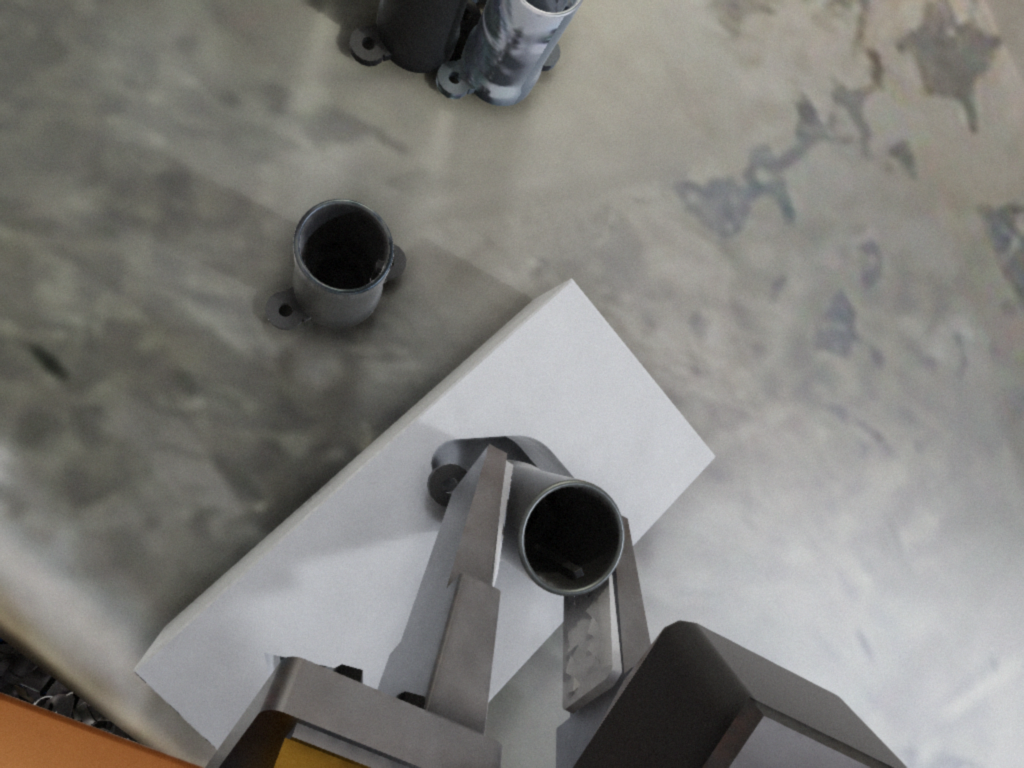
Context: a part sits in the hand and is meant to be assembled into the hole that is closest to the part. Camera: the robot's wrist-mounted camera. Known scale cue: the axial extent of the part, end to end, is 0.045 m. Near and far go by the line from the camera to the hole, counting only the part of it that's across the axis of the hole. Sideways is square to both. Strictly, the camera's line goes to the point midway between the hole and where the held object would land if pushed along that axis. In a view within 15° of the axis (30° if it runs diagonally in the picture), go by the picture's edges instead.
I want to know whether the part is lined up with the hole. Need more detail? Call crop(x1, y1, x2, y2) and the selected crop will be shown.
crop(340, 390, 670, 720)
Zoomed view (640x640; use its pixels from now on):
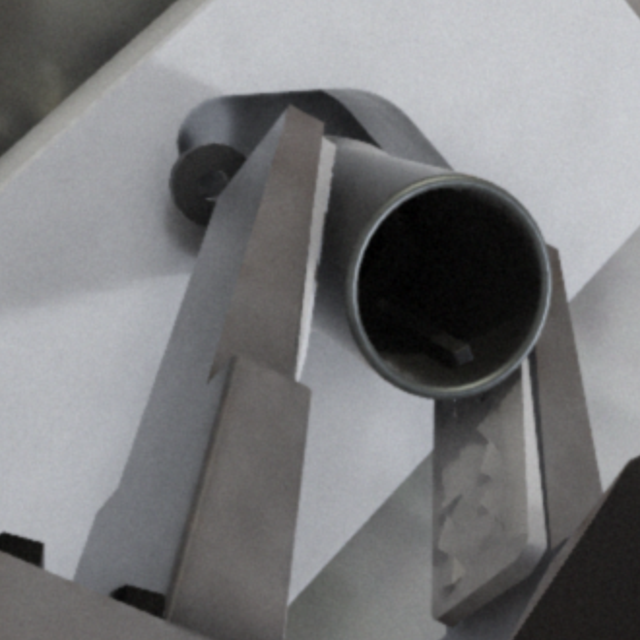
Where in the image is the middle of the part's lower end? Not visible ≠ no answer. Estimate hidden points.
(320, 227)
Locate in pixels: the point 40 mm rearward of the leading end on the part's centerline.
(434, 278)
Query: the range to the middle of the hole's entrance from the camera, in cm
16.7 cm
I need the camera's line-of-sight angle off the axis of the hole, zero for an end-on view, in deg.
18°
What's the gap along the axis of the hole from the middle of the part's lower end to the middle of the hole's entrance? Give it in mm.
0 mm
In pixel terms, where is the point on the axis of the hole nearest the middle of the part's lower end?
(340, 187)
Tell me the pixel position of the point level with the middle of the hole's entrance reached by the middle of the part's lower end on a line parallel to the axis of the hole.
(319, 227)
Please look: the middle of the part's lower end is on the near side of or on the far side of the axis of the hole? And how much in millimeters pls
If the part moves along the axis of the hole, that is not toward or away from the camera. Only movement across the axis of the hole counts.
Near side, 1 mm
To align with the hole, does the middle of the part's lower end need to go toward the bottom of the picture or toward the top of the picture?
Up
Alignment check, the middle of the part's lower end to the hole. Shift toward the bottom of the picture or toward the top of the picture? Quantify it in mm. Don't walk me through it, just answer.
Up, 6 mm
